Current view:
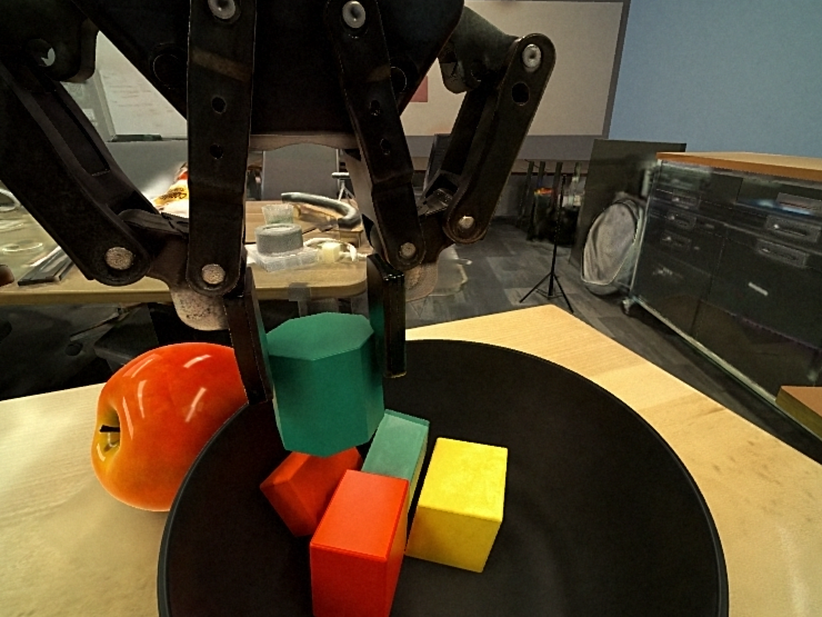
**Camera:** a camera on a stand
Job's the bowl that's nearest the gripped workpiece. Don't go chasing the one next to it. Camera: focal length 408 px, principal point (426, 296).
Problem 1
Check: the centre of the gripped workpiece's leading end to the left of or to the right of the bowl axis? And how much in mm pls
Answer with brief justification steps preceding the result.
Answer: Lower end at (331, 421), bowl at (438, 454)
Gap along the axis ≈ 4.2 mm
Pushed straight in, it lands at (332, 430)
Its miss has a component of 104.7 px to the left
Scale that way ≈ 2.74 px/mm
Offset = 104.7 / 2.74 = 38.2 mm
=> 38.2 mm left
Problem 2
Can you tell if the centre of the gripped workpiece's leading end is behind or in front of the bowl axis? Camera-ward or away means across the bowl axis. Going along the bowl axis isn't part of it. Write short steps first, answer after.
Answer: Lower end at (331, 421), bowl at (438, 454)
Gap along the axis ≈ 4.2 mm
Pushed straight in, it lands at (332, 430)
Its miss has a component of 33.7 px away from the viewer
Scale that way ≈ 1.94 px/mm
Offset = 33.7 / 1.94 = 17.4 mm
=> behind
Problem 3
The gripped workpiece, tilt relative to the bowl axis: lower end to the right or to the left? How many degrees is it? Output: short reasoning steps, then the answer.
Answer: Lower end at (331, 421)
30 mm back along its center line: (322, 350)
If it were straight, that would be at (324, 352)
The difference has a component of 1.9 px to the left
At about 2.91 px/mm, that's 1.9 / 2.91 = 0.7 mm
Its top leans asin(0.7 / 30) = 1° that way, so its lower end points to the right
=> 1 degree right
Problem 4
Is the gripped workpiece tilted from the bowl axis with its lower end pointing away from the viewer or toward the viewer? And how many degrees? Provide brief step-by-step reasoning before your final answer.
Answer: Lower end at (331, 421)
30 mm back along its center line: (322, 350)
If it were straight, that would be at (324, 352)
The difference has a component of 3.0 px away from the viewer
At about 1.47 px/mm, that's 3.0 / 1.47 = 2.0 mm
Its top leans asin(2.0 / 30) = 4° that way, so its lower end points toward the viewer
=> 4 degrees toward
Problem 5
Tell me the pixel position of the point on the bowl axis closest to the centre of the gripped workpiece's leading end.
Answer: (438, 445)
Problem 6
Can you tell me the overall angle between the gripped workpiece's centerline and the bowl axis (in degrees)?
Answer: 4
